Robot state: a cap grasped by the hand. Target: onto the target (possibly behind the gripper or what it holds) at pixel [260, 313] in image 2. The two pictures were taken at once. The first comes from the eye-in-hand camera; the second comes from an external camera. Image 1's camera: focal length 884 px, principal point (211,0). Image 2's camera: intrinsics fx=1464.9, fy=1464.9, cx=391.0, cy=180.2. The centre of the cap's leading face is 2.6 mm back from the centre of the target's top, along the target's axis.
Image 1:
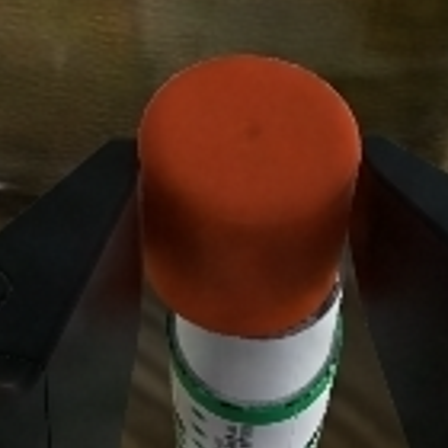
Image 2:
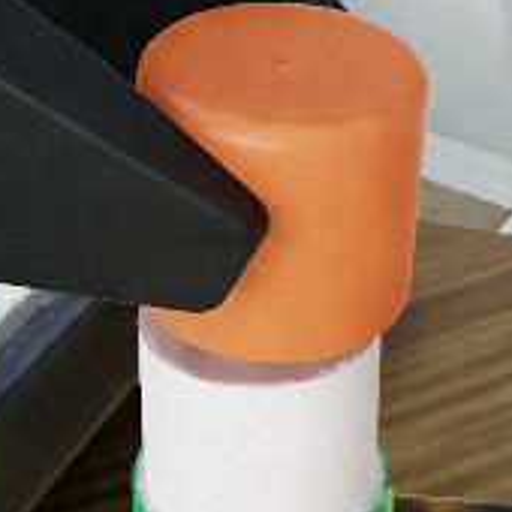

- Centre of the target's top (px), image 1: (259,256)
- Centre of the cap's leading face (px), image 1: (241,244)

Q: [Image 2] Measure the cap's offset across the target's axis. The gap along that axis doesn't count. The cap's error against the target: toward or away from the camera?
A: Away

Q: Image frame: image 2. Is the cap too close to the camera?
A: No.

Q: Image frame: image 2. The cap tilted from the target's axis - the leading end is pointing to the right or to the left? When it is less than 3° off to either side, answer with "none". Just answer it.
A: none

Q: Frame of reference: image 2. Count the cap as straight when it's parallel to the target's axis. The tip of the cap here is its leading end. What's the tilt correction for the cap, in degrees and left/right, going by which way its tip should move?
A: 2.4° right
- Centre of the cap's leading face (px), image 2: (274,278)
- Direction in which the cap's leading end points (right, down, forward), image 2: [-0.08, 0.85, 0.52]
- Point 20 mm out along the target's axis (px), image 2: (259,125)
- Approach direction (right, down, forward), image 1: [0.00, 0.71, 0.71]
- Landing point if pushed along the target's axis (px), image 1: (240,254)
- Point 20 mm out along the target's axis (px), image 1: (265,170)
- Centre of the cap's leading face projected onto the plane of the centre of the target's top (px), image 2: (274,300)

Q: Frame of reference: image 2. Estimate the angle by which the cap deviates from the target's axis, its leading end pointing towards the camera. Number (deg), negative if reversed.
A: -2.4

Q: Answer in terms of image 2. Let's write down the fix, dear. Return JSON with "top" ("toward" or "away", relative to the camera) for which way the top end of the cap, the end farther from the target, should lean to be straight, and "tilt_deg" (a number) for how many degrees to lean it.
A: {"top": "away", "tilt_deg": 2.4}

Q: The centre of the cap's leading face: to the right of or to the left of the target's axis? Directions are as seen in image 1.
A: Left

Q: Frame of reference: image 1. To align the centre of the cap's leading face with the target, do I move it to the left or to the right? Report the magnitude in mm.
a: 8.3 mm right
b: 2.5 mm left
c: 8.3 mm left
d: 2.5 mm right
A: d
